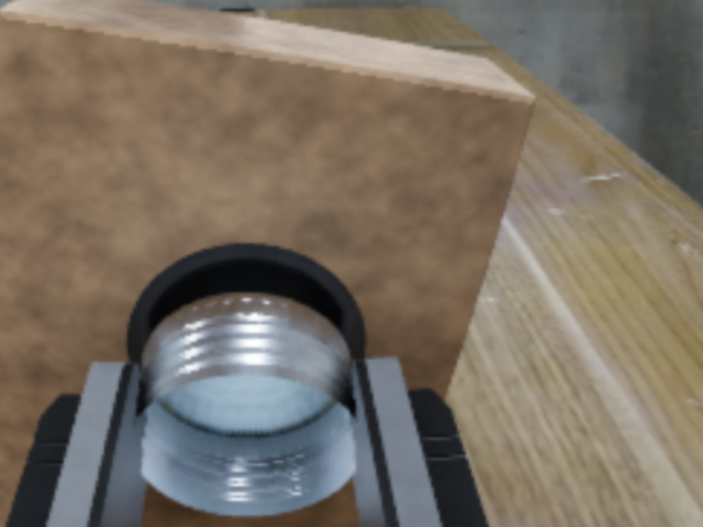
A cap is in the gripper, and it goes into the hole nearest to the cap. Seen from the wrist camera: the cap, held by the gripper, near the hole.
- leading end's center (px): (246, 368)
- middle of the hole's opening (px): (246, 349)
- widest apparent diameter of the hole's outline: 208 px
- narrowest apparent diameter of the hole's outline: 169 px
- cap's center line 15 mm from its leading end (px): (247, 436)
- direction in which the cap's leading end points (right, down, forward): [-0.06, -0.46, 0.88]
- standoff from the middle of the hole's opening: 5.5 mm
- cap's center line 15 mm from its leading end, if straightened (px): (248, 425)
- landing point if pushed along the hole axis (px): (246, 350)
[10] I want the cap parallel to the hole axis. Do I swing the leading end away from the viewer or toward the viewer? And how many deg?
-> away, 9.6°
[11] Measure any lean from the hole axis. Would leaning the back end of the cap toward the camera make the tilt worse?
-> No
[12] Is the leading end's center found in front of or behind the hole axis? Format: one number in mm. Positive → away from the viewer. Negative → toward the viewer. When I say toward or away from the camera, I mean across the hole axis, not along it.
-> 0.1
